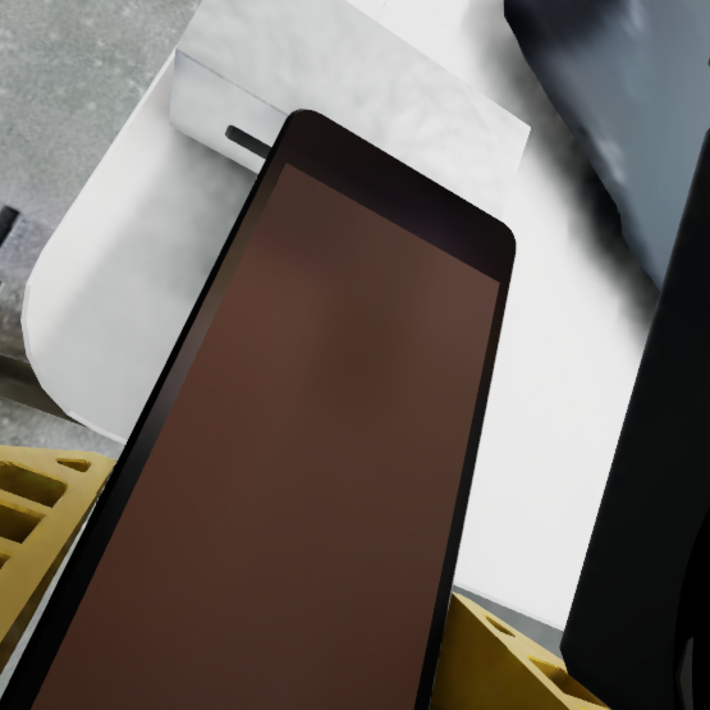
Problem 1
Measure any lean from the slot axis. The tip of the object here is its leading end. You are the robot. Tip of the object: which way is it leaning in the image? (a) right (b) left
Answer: b
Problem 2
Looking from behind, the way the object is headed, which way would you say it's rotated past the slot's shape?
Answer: Counterclockwise.
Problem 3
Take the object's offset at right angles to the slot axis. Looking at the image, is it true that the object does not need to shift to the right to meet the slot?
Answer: Yes
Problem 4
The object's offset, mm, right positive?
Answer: 24 mm
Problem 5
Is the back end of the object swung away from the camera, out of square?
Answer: No
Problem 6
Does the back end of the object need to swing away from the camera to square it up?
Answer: Yes
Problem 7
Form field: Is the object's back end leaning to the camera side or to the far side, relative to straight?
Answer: The back end leans 10° to the camera side.
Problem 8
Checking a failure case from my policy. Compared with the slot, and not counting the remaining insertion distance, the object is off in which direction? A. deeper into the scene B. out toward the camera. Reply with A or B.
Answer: B
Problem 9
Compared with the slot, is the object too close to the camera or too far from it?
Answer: Too close
